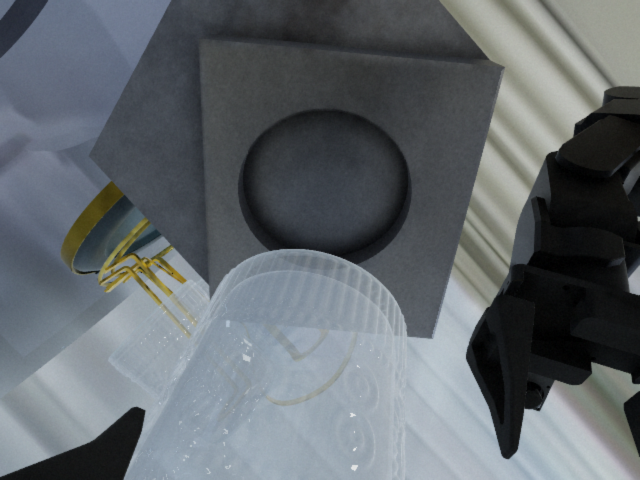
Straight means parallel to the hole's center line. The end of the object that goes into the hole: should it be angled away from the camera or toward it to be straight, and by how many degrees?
Away from the camera, 12.4°
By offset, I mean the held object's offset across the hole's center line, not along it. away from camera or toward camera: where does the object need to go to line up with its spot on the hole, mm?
toward camera, 31 mm
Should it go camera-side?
Yes.
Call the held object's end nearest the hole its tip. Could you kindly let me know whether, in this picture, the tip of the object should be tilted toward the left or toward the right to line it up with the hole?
The tip should be tilted toward the left.
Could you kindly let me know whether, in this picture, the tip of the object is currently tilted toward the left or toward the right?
The tip is tilted toward the right.
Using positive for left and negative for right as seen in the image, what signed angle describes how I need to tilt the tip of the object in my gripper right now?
8.2°
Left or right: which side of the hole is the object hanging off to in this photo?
left
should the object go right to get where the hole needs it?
yes
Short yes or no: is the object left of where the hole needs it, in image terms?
Yes
